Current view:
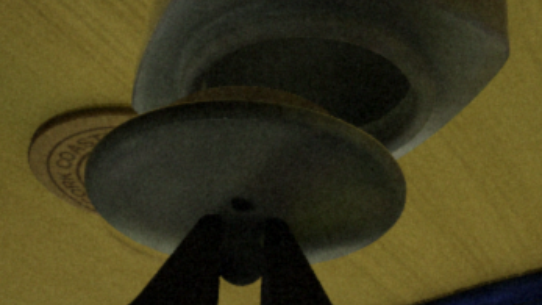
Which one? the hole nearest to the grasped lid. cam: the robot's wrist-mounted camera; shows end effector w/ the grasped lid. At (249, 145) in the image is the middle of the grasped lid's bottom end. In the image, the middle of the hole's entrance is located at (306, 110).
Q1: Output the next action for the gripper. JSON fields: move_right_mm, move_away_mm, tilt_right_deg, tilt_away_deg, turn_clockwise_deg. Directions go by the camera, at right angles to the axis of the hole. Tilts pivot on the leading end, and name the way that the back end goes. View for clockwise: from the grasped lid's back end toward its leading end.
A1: {"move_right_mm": 10.2, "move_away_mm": -0.7, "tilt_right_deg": -1, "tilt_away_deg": 1, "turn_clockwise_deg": 0}
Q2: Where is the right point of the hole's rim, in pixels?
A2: (414, 117)
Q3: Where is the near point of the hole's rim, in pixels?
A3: (315, 39)
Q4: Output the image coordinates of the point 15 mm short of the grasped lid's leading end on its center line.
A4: (244, 218)
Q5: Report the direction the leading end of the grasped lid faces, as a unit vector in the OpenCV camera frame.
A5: [0.04, -0.83, 0.56]
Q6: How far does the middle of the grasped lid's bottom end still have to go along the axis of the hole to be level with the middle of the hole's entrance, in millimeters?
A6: 8.1 mm
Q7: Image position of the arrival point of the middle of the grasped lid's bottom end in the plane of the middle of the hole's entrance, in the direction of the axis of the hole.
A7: (252, 109)
